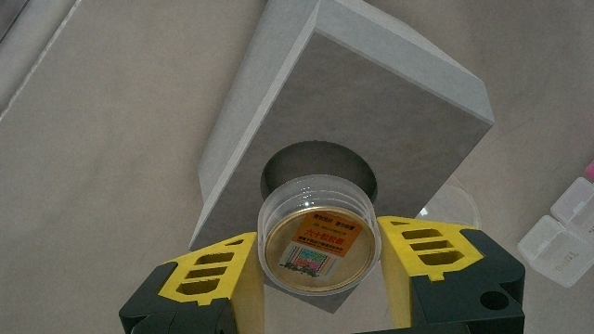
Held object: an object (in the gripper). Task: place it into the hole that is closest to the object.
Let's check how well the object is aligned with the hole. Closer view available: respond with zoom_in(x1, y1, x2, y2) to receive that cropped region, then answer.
zoom_in(180, 90, 390, 300)
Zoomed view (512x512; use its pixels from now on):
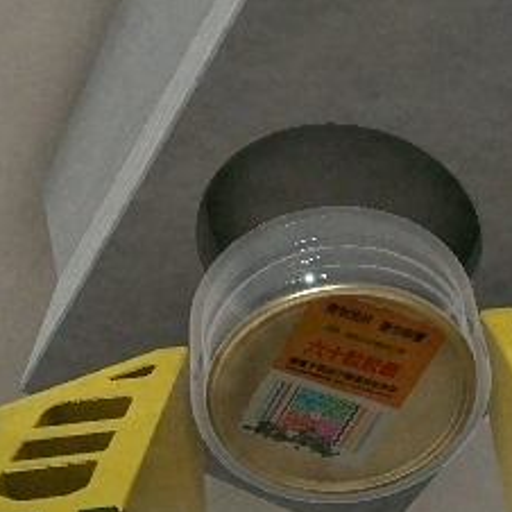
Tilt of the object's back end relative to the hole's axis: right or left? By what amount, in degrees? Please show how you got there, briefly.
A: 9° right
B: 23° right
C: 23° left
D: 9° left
Leading end at [332, 324]
10 mm back along its center line: [339, 371]
If it were straight, that would be at [326, 373]
The difference has a component of 12.6 px right
At about 7.67 px/mm, that's 12.6 / 7.67 = 1.6 mm
Its back end leans asin(1.6 / 10) = 9° that way, so its leading end points left
Final answer: A
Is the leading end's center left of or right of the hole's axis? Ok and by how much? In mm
0.9 mm right
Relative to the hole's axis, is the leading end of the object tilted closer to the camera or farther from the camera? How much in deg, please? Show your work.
If it were straight, the object would be seen about 40° from end-on
It's seen about 38° from end-on
Its back end leans 40 - 38 = 2° closer to the camera, so its leading end points farther from the camera
Final answer: 2° farther
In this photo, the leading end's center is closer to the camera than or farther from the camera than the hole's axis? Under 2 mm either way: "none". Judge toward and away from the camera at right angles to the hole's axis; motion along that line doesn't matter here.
closer
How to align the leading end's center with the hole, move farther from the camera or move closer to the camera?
farther
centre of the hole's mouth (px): [337, 244]
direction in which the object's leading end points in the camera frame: [-0.06, -0.54, 0.84]
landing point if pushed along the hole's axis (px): [345, 230]
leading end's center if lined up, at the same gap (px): [324, 339]
